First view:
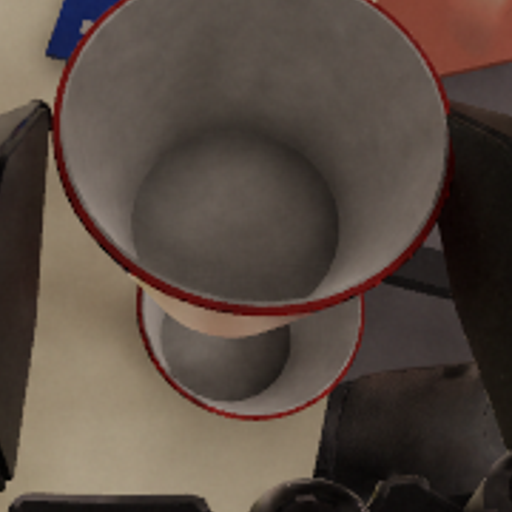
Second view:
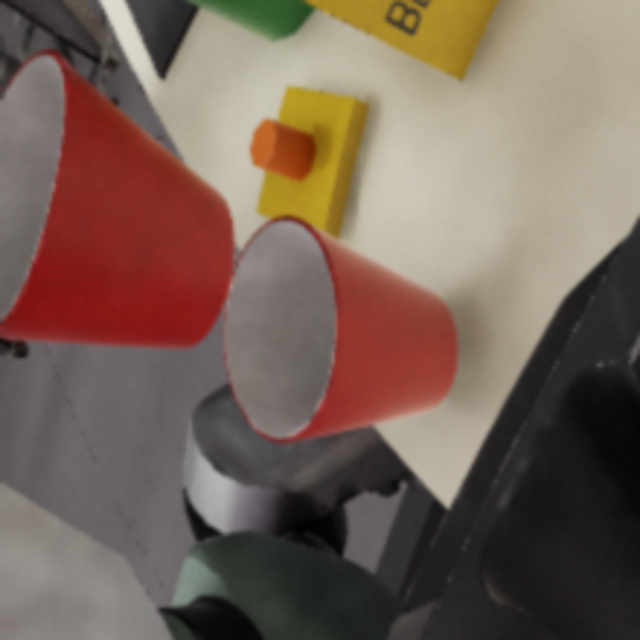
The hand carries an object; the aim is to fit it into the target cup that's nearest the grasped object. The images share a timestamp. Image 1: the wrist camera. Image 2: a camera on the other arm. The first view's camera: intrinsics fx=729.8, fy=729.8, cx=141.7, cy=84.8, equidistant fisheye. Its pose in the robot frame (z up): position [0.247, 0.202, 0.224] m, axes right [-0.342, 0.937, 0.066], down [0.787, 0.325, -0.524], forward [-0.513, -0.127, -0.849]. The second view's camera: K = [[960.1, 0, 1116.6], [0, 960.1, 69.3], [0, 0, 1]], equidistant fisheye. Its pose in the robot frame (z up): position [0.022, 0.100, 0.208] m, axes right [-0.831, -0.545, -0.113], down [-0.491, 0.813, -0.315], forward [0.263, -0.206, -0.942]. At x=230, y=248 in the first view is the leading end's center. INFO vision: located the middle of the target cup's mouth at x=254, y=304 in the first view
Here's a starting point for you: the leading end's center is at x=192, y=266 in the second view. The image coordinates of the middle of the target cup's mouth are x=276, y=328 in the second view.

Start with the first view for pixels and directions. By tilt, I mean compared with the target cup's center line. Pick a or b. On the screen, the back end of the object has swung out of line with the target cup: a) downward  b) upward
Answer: b
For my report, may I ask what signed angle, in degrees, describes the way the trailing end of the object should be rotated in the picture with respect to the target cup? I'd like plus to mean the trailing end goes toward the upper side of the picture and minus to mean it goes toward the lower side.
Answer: -2°
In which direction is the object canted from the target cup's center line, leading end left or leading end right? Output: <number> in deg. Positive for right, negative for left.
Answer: 6
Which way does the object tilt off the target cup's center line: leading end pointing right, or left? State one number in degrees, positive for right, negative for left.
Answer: 6
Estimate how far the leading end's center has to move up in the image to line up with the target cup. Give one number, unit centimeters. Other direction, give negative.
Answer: -0.34
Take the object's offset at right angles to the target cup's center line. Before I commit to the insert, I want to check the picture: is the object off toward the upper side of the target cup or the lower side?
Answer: It's off toward the upper side in the picture.
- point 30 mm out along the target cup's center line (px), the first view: x=286, y=264
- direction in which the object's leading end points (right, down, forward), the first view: [0.03, 0.55, 0.84]
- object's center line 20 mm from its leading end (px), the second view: x=121, y=239
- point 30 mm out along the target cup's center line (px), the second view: x=176, y=309
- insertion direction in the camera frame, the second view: [0.11, 0.31, 0.94]
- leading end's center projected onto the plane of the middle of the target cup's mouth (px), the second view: x=292, y=289
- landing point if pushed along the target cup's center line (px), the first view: x=207, y=290
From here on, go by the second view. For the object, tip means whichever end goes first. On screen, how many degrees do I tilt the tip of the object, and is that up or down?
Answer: 5°, up
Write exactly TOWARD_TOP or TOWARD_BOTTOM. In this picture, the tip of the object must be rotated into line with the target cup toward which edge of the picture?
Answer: TOWARD_TOP
